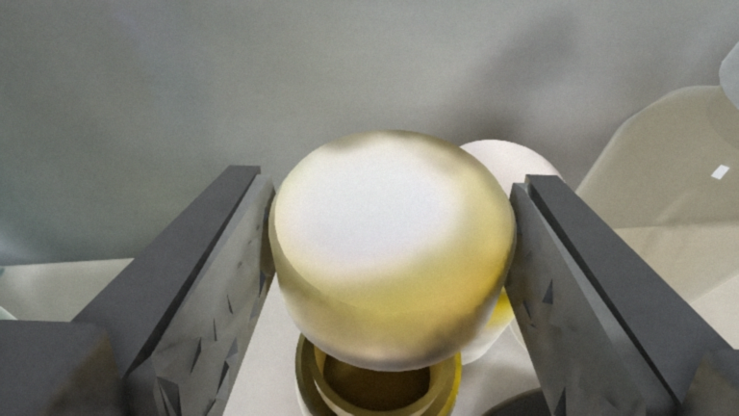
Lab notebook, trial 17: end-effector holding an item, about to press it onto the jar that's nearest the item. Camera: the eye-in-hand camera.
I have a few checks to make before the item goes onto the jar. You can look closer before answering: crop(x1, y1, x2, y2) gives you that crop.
crop(180, 56, 540, 416)
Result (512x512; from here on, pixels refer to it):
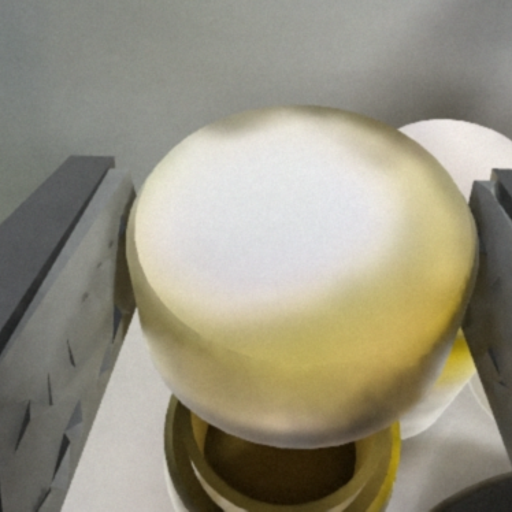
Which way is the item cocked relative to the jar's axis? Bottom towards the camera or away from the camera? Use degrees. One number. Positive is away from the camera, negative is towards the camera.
-8
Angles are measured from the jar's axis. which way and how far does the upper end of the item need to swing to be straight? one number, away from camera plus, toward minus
-8°
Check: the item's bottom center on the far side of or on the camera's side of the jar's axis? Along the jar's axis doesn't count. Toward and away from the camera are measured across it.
Far side
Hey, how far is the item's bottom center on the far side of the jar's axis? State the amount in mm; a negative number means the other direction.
5
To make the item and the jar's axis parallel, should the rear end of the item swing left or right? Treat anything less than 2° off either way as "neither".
neither
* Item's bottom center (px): (296, 303)
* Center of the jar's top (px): (285, 404)
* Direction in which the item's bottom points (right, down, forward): [-0.01, 0.64, 0.76]
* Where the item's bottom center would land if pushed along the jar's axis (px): (289, 366)
